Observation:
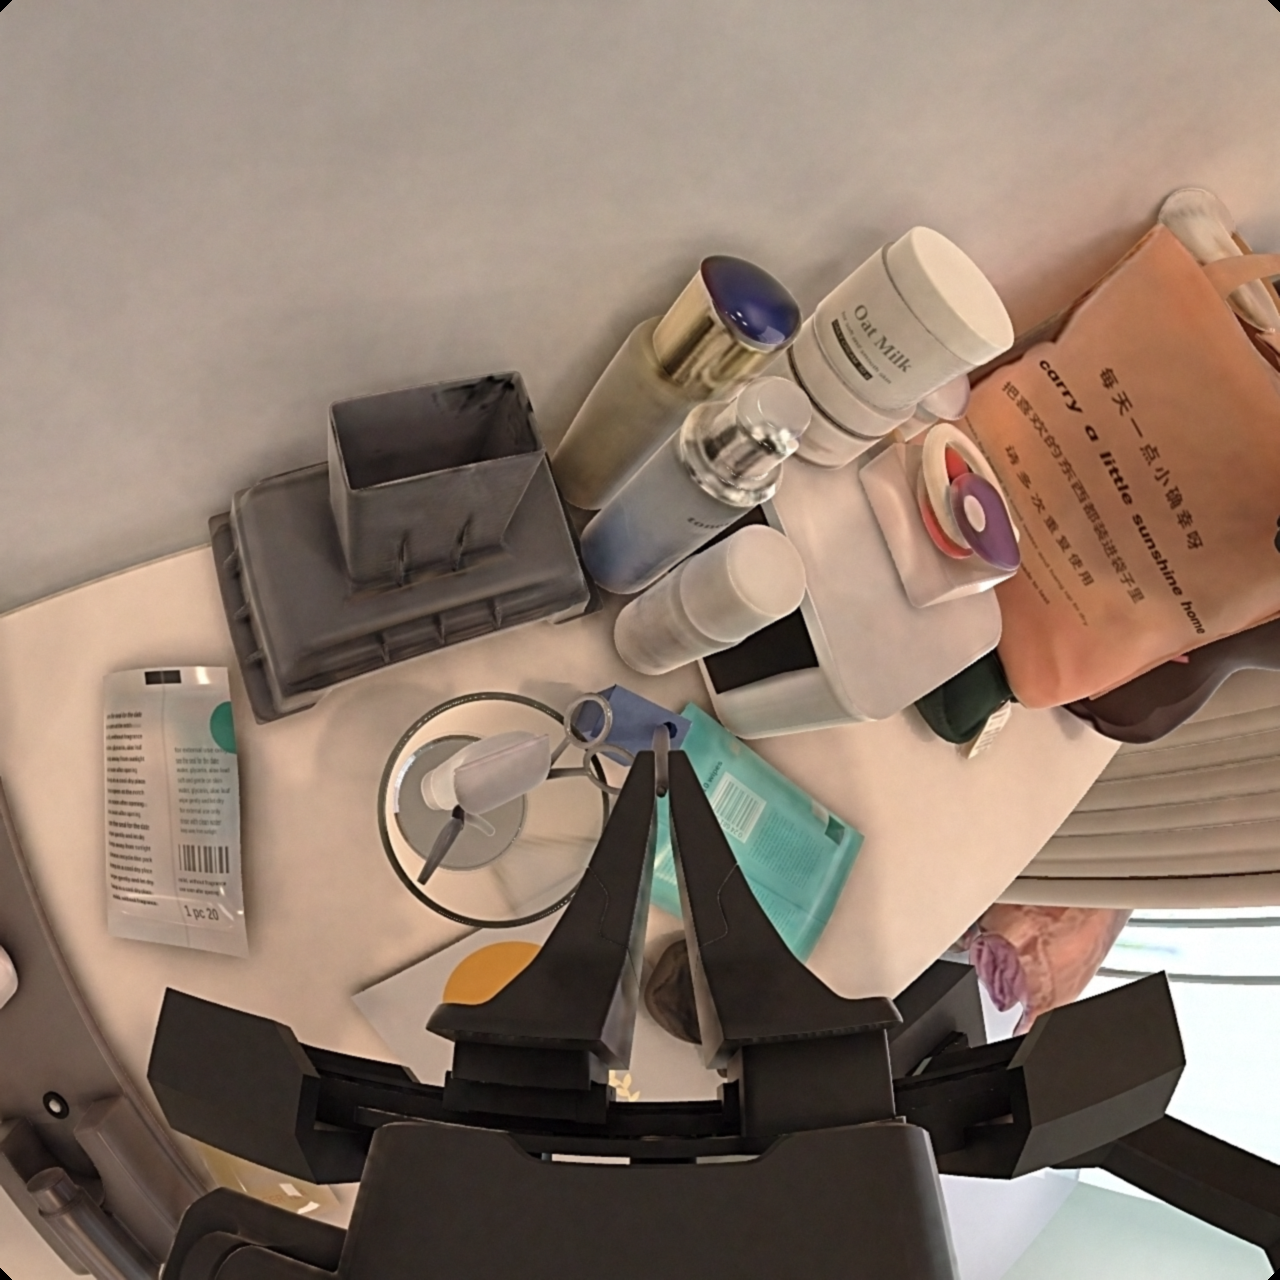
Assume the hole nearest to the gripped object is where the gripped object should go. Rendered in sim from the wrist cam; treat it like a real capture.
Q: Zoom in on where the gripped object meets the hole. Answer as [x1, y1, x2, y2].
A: [640, 690, 740, 790]
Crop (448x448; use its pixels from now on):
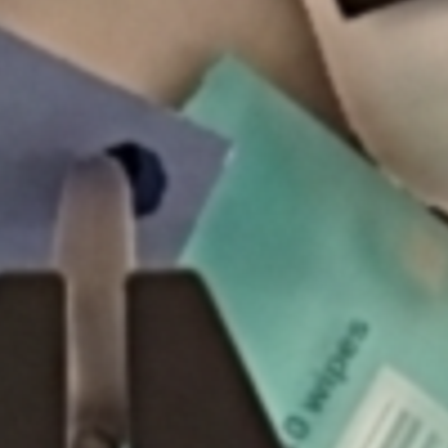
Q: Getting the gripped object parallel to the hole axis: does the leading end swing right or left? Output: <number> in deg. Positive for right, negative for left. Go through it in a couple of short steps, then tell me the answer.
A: Leading end at (97,181)
50 mm back along its center line: (98,278)
If it were straight, that would be at (148,225)
The difference has a component of 49.4 px left
At about 14.52 px/mm, that's 49.4 / 14.52 = 3.4 mm
Its back end leans asin(3.4 / 50) = 4° that way, so its leading end points right
Answer: -4
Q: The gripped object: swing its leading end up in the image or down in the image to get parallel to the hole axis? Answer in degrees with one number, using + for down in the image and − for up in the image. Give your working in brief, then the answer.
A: Leading end at (97,181)
50 mm back along its center line: (98,278)
If it were straight, that would be at (148,225)
The difference has a component of 52.7 px down in the image
At about 14.45 px/mm, that's 52.7 / 14.45 = 3.6 mm
Its back end leans asin(3.6 / 50) = 4° that way, so its leading end points up in the image
Answer: 4
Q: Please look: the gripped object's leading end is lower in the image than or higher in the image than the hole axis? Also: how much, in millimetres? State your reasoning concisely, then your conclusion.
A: Leading end at (97,181), hole at (129,181)
Gap along the axis ≈ 2.0 mm
Pushed straight in, it lands at (96,180)
Its miss has a component of 1.4 px up in the image
Scale that way ≈ 11.39 px/mm
Offset = 1.4 / 11.39 = 0.1 mm
Answer: Higher, 0.1 mm
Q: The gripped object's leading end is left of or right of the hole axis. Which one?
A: Left
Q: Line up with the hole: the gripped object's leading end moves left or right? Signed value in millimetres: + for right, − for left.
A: 2.9
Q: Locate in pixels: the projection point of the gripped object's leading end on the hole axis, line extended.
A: (131,182)
